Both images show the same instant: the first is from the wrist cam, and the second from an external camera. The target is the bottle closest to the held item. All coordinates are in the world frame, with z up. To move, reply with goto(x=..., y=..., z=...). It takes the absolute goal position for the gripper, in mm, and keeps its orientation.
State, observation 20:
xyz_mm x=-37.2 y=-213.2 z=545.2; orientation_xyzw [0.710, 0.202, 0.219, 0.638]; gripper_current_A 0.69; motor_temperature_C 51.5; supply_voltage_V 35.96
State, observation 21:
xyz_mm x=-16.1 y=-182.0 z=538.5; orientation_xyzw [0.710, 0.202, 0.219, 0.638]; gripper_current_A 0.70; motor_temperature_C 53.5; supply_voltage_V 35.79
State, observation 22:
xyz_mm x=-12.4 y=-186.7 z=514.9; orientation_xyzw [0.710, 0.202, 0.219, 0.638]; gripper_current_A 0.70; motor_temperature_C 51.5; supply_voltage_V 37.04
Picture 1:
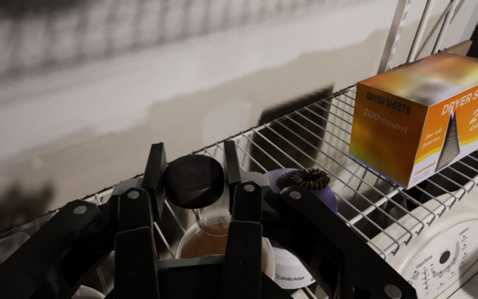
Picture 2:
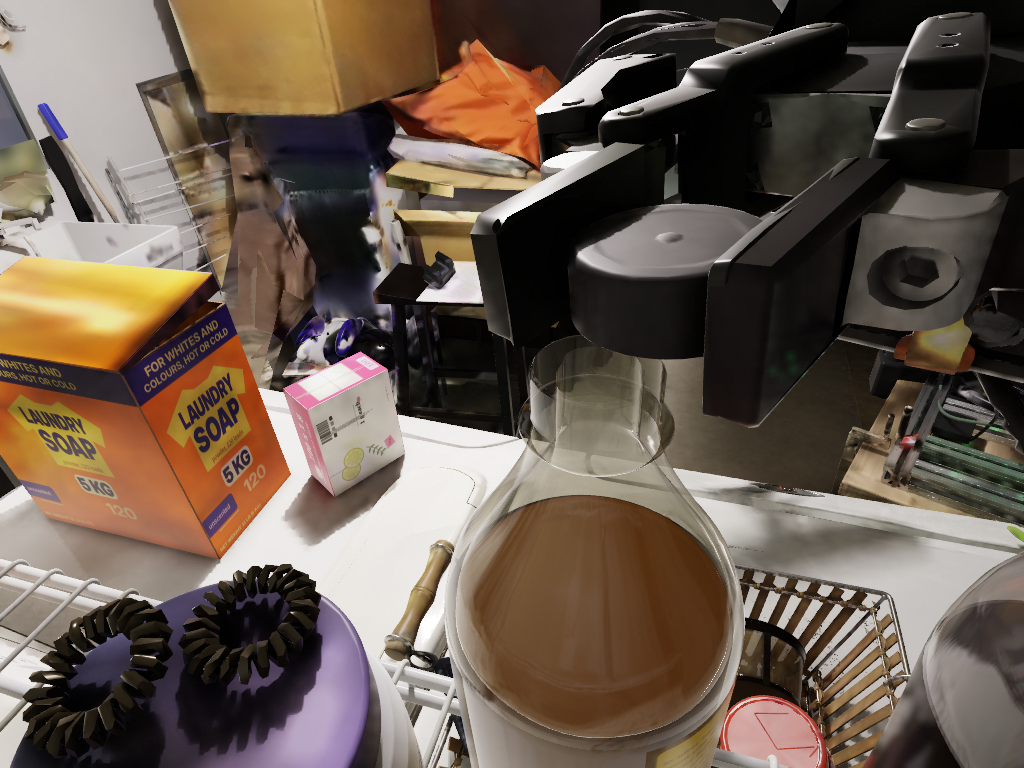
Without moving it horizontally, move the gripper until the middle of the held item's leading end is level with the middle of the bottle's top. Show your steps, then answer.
Now at x=-12.4 y=-186.7 z=514.9
Move by x=0.0 y=0.0 z=-14.0
x: -12.4 + 0.0 = -12.4
y: -186.7 + 0.0 = -186.7
z: 514.9 - 14.0 = 500.9
So: goto(x=-12.4, y=-186.7, z=500.9)
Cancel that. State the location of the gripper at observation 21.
x=-16.1 y=-182.0 z=538.5
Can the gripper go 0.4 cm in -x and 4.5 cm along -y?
goto(x=-16.4, y=-231.7, z=514.9)
